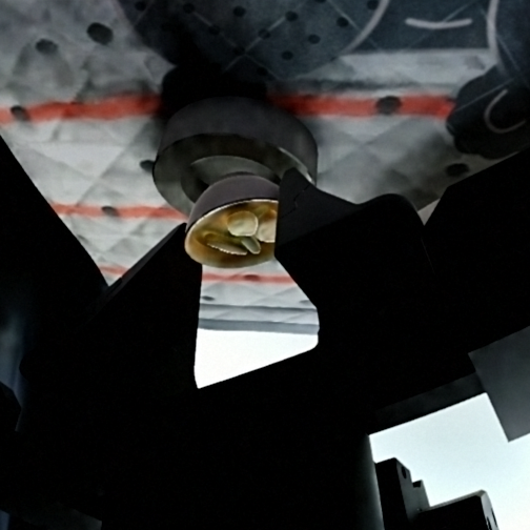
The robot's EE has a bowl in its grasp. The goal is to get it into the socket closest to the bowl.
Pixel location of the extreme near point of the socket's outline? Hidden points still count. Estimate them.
(238, 156)
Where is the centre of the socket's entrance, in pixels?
(232, 189)
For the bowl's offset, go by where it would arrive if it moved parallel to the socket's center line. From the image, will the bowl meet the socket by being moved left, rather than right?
Yes
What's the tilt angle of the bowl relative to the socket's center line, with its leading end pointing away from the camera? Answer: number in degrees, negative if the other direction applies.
+4.8
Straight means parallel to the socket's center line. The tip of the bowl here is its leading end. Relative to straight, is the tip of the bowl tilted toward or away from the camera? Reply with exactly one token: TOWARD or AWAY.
AWAY
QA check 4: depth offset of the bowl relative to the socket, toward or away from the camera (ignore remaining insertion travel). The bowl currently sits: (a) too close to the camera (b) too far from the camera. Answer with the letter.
a
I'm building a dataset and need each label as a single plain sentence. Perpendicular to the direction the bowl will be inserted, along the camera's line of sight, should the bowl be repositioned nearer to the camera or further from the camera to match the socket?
It should be repositioned further from the camera.
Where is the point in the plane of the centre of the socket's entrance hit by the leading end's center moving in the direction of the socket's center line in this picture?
(237, 180)
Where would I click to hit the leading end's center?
(235, 190)
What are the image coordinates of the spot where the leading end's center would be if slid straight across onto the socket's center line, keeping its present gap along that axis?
(231, 199)
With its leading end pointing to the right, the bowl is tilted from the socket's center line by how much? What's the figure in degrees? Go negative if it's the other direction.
-17.4
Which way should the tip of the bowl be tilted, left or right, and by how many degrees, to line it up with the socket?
Right, 17.4 degrees
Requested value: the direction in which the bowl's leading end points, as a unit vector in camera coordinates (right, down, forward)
[-0.22, -0.79, 0.58]
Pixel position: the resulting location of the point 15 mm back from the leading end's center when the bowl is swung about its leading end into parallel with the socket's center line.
(229, 226)
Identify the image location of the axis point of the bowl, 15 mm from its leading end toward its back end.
(243, 224)
